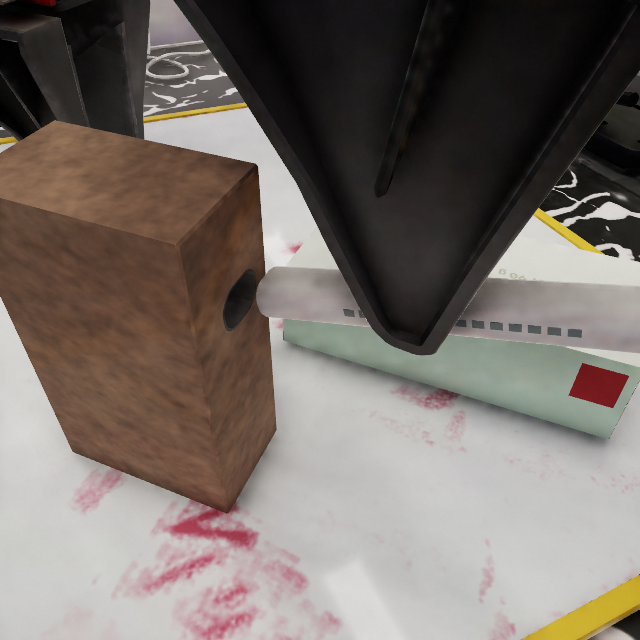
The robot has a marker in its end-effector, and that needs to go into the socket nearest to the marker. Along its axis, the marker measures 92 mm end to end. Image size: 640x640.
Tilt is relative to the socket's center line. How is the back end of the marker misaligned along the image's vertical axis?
Tilted up
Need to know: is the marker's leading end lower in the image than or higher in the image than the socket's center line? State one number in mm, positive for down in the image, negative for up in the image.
-4
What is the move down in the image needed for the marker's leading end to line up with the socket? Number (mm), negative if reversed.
+4
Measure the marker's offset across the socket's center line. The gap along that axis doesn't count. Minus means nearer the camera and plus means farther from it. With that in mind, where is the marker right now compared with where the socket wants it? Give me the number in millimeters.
+9 mm
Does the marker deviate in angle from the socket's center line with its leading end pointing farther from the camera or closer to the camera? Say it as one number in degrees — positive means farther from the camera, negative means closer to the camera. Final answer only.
+10
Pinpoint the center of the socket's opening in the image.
(240, 299)
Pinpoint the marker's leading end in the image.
(268, 291)
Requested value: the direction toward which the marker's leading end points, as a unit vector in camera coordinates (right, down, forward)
[-0.90, -0.09, 0.43]
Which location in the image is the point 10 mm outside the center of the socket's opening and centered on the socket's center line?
(280, 311)
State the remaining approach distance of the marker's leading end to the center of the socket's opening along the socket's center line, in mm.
2 mm
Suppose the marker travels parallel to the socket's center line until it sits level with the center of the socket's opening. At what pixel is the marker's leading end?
(258, 288)
